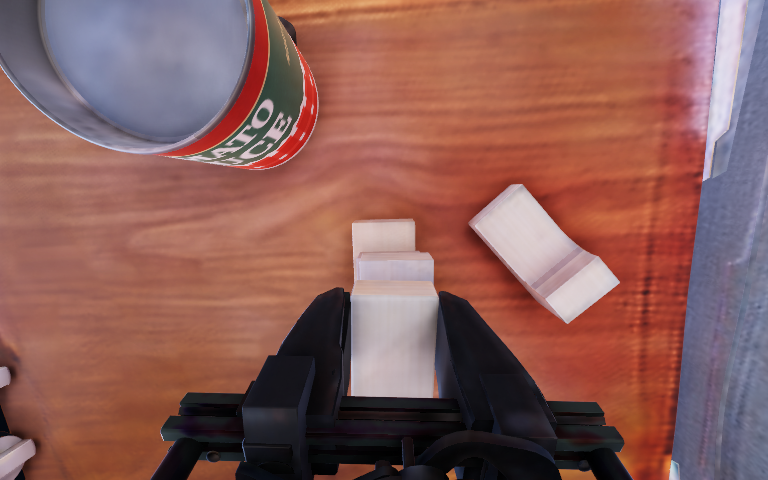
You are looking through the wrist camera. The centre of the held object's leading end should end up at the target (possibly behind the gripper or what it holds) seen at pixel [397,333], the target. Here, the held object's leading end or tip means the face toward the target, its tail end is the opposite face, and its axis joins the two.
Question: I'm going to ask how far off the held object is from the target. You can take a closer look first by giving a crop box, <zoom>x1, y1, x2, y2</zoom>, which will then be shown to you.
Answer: <zoom>220, 180, 520, 480</zoom>
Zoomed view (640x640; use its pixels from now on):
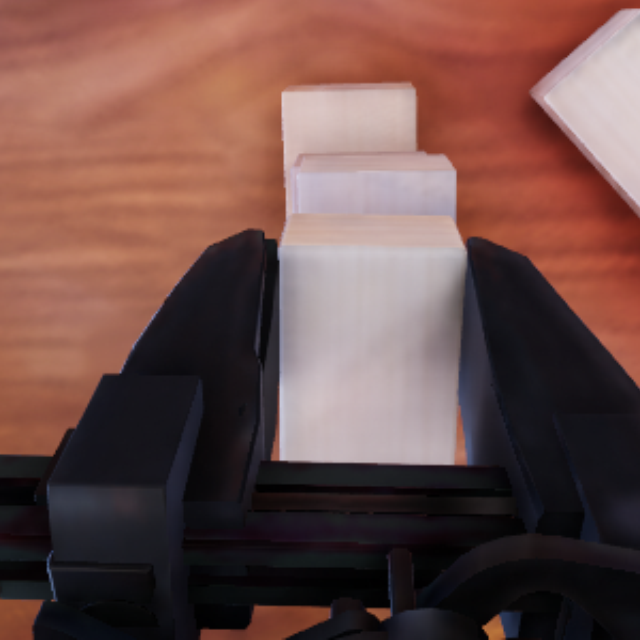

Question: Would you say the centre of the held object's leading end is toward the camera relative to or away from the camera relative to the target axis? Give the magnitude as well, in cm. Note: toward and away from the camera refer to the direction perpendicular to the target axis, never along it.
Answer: Away, 0.67 cm

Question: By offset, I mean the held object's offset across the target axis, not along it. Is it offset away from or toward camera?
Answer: Away

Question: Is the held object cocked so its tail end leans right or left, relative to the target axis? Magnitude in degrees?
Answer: 0°

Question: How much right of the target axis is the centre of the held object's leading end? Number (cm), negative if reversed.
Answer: -0.24

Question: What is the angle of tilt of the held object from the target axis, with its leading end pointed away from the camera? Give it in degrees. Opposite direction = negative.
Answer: -4

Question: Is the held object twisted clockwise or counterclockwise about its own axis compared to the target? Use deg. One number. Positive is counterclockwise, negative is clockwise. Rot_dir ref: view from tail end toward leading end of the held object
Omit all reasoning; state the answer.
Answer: -2

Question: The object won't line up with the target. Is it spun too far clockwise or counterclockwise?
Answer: It's spun 2° too far clockwise.

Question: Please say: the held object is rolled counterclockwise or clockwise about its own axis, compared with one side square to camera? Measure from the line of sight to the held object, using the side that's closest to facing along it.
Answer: Clockwise

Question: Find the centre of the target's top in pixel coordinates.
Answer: (378, 327)

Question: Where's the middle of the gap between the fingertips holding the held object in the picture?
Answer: (369, 298)

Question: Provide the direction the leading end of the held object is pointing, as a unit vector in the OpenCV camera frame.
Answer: [0.01, -0.23, 0.97]

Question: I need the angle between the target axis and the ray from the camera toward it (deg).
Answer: 27°

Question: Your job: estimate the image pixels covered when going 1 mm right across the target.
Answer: 5.3

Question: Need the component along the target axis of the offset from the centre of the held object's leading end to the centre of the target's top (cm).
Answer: 0.21 cm

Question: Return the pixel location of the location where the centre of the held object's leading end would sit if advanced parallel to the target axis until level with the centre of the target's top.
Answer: (367, 359)

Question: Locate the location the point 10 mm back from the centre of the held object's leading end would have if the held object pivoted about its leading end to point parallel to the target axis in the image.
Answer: (367, 396)
